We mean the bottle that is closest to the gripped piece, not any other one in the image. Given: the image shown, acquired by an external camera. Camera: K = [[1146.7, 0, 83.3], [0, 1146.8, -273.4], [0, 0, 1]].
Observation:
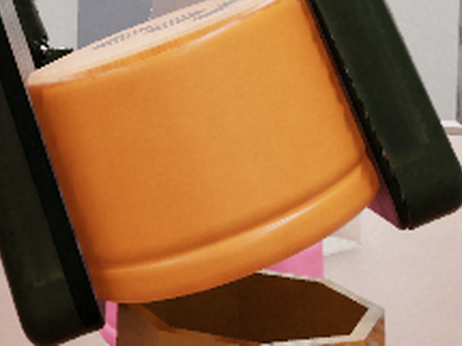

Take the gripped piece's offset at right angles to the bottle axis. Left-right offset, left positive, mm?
1.7 mm

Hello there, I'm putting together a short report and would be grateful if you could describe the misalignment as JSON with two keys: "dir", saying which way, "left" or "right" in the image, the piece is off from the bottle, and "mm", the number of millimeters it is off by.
{"dir": "left", "mm": 1.7}

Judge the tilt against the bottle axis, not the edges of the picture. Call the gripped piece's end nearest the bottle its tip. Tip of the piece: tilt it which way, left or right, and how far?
21.6° to the left
